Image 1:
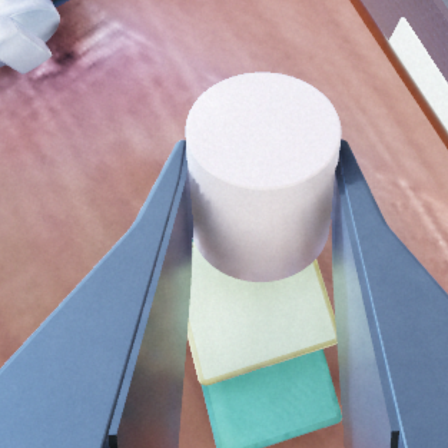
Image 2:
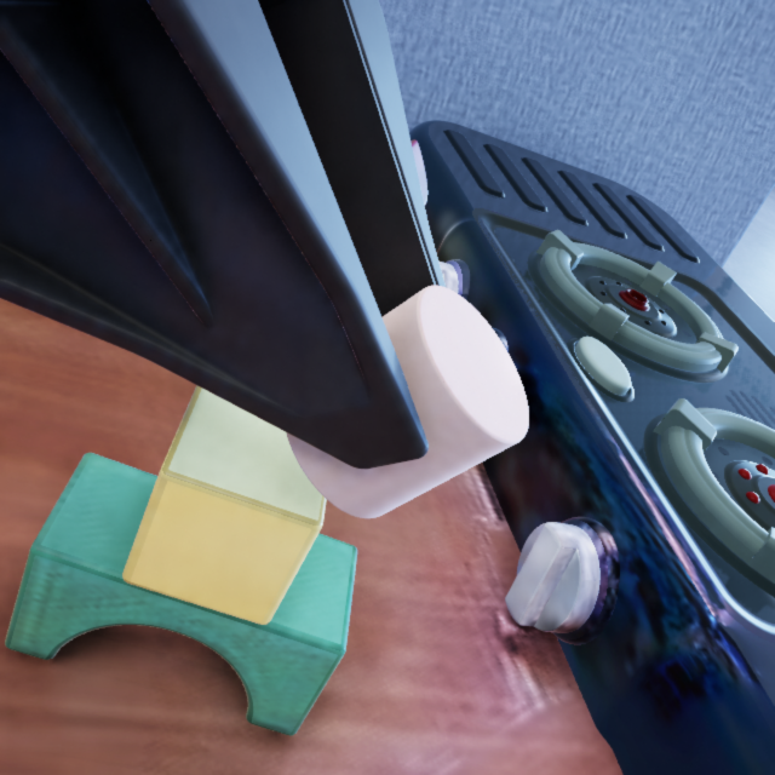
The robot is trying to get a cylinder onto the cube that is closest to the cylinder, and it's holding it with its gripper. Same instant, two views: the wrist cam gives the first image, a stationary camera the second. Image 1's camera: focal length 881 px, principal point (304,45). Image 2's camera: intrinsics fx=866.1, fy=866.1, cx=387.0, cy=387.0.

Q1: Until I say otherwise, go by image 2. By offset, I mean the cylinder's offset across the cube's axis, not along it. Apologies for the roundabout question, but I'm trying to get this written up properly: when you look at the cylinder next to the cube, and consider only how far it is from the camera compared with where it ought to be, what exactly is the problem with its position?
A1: It's too close to the camera
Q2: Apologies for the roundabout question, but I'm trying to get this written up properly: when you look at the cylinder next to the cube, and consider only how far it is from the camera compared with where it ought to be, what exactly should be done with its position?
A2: Move it farther from the camera
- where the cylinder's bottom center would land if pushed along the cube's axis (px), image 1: (258,230)
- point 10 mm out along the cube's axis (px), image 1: (254,291)
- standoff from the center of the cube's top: 11 mm
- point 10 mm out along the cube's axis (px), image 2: (275,404)
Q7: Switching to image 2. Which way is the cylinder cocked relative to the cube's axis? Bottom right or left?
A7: left
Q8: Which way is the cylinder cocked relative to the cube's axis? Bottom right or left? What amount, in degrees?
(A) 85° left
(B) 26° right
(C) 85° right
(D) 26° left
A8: D
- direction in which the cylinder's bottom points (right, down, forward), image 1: [-0.06, 0.73, 0.68]
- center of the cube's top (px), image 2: (257,445)
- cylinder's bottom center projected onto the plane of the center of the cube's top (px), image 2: (320,486)
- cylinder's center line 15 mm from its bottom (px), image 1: (262,177)
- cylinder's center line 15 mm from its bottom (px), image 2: (406,404)
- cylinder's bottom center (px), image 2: (341,443)
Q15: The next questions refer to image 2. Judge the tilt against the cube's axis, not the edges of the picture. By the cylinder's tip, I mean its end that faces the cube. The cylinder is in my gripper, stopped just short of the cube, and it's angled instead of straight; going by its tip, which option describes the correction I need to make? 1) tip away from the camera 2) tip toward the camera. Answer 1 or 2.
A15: 2
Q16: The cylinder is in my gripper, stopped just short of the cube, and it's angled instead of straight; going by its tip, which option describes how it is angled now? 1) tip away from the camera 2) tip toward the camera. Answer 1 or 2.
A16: 1
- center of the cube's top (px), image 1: (252,295)
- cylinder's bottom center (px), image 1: (260,222)
